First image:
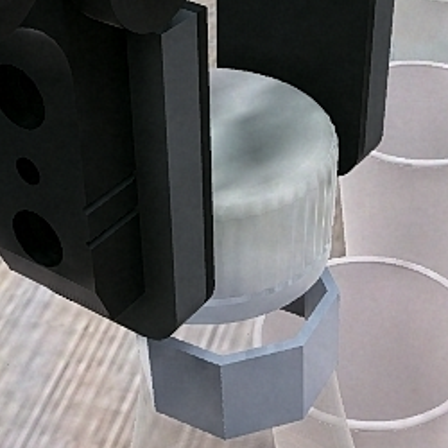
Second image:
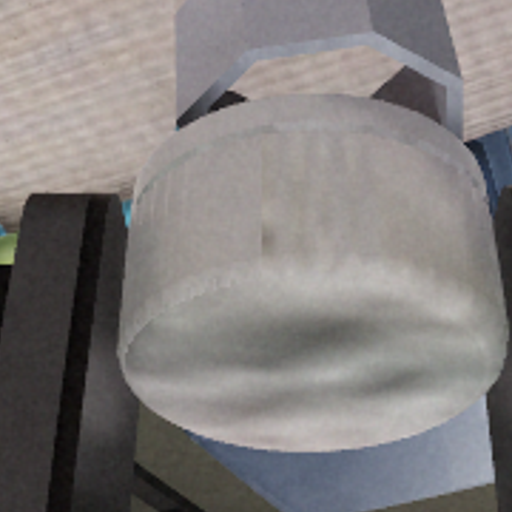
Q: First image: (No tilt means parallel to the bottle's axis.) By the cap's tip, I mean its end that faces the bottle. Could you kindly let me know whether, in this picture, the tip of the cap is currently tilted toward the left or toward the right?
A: The tip is tilted toward the left.
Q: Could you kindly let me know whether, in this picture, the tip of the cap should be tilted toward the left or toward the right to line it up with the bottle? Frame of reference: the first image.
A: The tip should be tilted toward the right.
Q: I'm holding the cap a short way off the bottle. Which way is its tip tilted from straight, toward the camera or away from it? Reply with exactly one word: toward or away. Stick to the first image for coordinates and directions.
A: toward
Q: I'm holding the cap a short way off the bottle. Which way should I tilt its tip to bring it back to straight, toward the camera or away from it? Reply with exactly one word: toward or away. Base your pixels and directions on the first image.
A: away
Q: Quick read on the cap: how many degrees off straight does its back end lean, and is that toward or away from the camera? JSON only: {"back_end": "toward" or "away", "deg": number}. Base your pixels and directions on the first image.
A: {"back_end": "away", "deg": 3}
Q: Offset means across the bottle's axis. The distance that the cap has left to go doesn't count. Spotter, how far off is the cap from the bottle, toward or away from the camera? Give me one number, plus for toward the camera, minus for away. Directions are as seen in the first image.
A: -4.6 mm
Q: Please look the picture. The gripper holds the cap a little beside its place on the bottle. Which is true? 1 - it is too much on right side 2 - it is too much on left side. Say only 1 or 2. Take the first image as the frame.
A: 2
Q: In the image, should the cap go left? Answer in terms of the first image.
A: No
